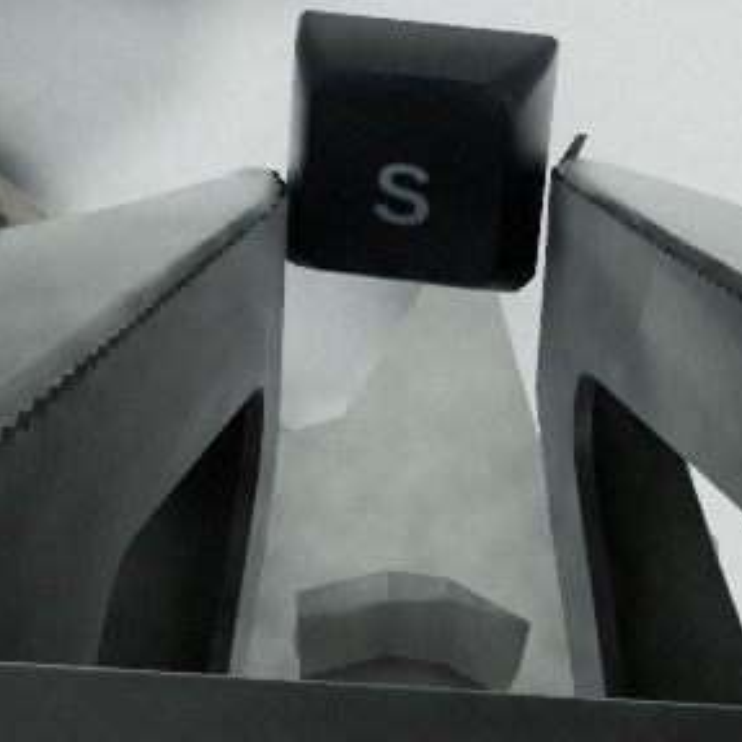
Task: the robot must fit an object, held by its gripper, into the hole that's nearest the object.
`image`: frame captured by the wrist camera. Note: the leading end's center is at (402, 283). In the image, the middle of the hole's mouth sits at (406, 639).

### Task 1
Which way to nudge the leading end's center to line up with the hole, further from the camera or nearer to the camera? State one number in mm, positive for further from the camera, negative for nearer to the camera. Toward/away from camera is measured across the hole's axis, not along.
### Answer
-2.0

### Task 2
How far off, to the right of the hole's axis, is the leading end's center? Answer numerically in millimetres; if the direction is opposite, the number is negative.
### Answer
-0.6

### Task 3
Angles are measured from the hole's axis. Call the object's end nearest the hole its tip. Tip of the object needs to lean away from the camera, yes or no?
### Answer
Yes

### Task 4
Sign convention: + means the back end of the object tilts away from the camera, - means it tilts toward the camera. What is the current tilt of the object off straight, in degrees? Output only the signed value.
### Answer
+15
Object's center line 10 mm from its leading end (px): (413, 147)
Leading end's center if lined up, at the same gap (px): (411, 302)
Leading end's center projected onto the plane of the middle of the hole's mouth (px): (400, 618)
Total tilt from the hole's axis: 15°
